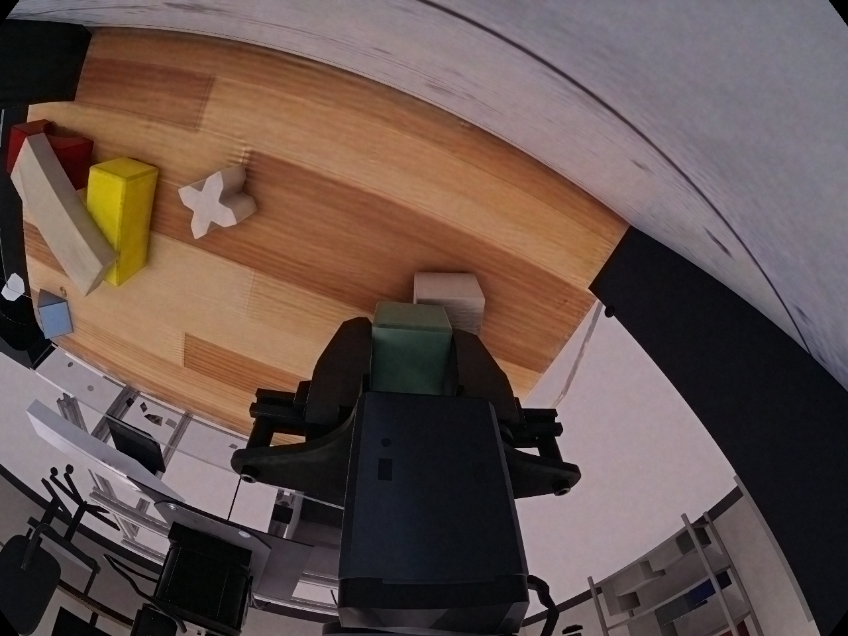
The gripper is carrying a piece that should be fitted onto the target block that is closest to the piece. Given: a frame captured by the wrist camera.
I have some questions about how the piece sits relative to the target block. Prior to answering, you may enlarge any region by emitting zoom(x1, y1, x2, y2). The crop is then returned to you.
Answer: zoom(280, 220, 550, 490)
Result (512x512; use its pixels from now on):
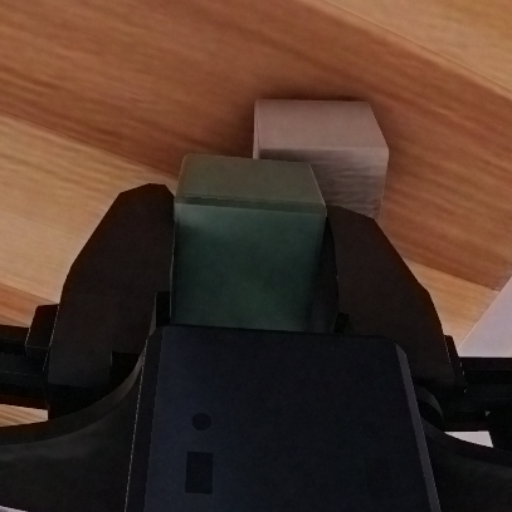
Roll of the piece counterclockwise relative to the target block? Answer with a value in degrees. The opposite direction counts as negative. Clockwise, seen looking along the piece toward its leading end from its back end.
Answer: -4
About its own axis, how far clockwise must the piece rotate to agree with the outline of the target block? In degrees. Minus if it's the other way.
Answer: -4
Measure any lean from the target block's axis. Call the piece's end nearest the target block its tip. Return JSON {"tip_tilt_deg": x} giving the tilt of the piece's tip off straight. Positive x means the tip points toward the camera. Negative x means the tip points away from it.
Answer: {"tip_tilt_deg": -11}
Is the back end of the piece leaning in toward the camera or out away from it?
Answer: toward
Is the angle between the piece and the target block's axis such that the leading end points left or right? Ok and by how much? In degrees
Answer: left, 2°
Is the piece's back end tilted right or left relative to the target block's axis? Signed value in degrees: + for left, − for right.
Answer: -2
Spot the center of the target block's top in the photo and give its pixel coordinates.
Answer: (320, 203)
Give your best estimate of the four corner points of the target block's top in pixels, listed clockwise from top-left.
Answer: (258, 147), (391, 150), (375, 254), (254, 253)
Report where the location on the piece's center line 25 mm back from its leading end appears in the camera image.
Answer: (245, 264)
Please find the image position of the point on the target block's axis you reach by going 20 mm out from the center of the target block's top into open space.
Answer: (330, 253)
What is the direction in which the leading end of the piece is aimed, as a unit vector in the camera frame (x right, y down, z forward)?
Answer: [-0.07, -0.33, 0.94]
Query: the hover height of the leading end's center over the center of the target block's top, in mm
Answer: 3.1 mm
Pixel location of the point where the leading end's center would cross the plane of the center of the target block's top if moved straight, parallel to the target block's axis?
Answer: (241, 210)
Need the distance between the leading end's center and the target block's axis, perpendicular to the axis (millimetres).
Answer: 18.7 mm
